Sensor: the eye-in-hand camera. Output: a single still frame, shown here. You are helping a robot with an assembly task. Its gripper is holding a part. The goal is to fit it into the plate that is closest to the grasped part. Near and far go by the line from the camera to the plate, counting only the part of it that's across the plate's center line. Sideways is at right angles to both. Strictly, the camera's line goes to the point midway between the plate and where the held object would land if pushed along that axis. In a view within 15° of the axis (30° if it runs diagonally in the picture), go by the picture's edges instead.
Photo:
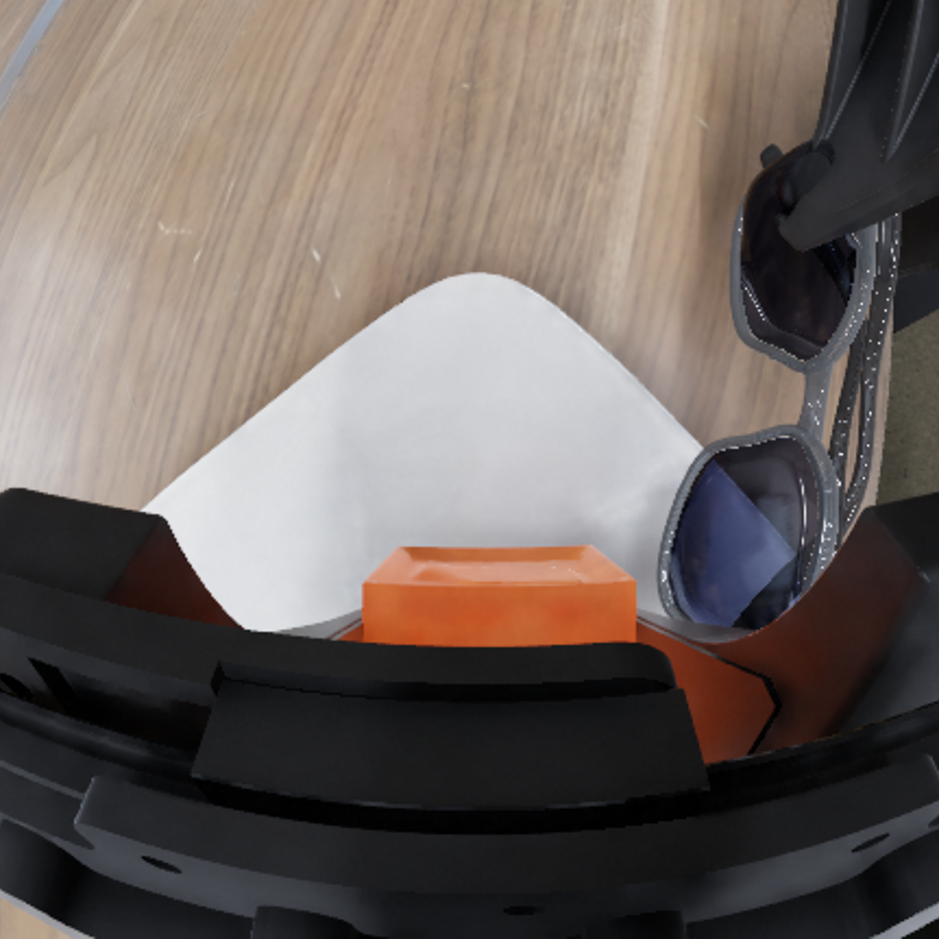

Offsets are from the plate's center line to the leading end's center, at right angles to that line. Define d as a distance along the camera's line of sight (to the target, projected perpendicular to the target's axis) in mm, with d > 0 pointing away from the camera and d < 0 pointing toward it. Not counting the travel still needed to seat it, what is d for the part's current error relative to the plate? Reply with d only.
-20.5

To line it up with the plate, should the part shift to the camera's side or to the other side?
the other side

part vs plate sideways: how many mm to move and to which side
8.5 mm, left

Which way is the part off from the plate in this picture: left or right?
right

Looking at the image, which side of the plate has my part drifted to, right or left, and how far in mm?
Right, 8.5 mm

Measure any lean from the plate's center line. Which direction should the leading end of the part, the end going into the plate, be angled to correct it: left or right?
right

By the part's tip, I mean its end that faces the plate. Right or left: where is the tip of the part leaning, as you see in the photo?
left
